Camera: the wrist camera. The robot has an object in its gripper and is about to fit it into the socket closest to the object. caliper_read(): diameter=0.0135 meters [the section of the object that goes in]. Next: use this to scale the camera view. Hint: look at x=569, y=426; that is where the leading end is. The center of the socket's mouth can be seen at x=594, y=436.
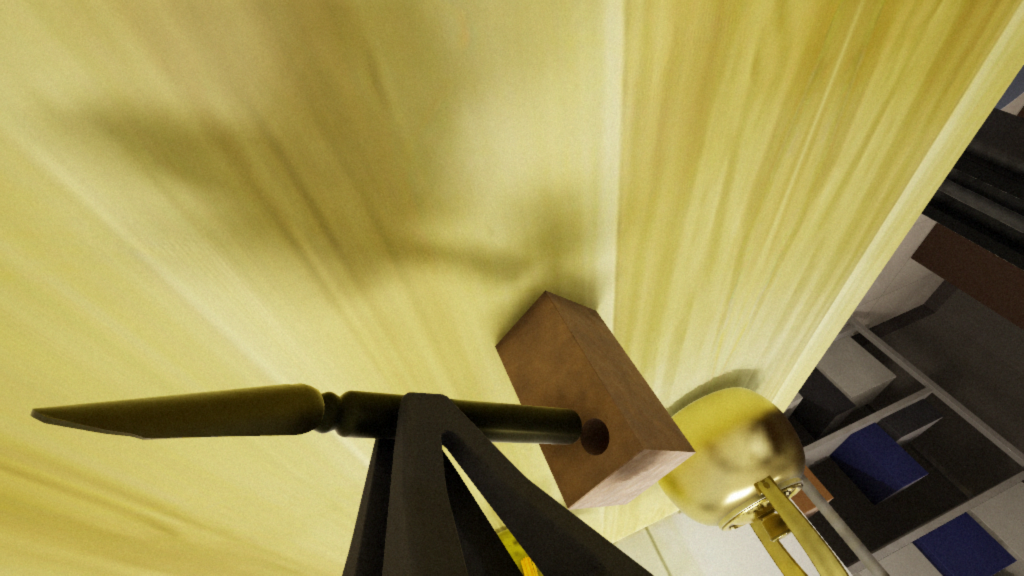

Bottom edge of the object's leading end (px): x=568, y=444
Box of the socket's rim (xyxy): [580, 418, 609, 455]
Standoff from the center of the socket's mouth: 11.3 mm
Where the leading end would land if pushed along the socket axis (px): x=586, y=428
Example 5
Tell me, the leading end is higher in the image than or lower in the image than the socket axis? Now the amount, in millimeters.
Higher, 3.0 mm
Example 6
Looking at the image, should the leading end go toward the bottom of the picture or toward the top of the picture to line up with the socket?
Down
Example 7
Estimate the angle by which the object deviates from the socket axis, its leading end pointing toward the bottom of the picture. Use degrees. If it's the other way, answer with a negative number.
-2
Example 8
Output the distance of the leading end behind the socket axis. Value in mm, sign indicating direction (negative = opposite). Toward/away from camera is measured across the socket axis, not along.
4.2
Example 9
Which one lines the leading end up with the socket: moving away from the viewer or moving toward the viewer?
Toward
